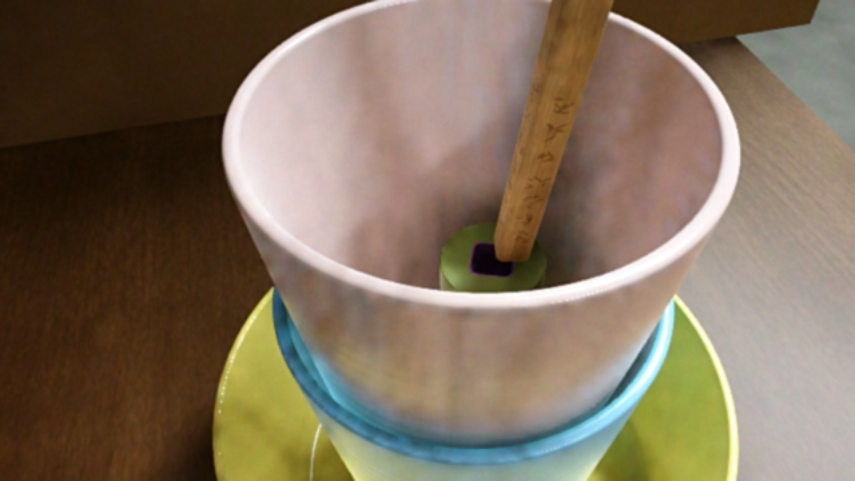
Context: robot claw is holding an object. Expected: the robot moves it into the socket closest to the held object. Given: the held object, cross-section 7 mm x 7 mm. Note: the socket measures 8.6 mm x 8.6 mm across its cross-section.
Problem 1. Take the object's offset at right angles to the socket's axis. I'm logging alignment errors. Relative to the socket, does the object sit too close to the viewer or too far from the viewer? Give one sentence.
It sits too far from the viewer.
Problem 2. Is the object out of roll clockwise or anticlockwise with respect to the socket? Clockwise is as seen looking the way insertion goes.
anticlockwise
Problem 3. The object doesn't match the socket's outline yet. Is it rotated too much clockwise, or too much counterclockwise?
It's rotated too much counterclockwise.
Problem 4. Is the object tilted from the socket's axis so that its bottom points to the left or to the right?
left
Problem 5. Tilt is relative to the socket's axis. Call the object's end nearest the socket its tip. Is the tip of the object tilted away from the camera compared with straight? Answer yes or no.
yes
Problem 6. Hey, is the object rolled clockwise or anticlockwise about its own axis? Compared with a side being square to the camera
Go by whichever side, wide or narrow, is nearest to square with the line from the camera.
anticlockwise
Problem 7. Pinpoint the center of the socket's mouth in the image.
[492, 259]
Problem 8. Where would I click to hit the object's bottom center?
[510, 248]
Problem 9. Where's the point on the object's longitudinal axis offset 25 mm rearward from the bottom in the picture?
[532, 173]
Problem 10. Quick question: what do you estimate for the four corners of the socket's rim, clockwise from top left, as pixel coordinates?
[474, 242], [515, 246], [511, 277], [469, 272]
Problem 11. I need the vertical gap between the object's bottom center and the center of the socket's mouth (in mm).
1.4 mm
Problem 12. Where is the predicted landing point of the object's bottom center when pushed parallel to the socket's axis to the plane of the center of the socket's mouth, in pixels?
[510, 253]
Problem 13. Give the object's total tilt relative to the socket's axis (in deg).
11 degrees
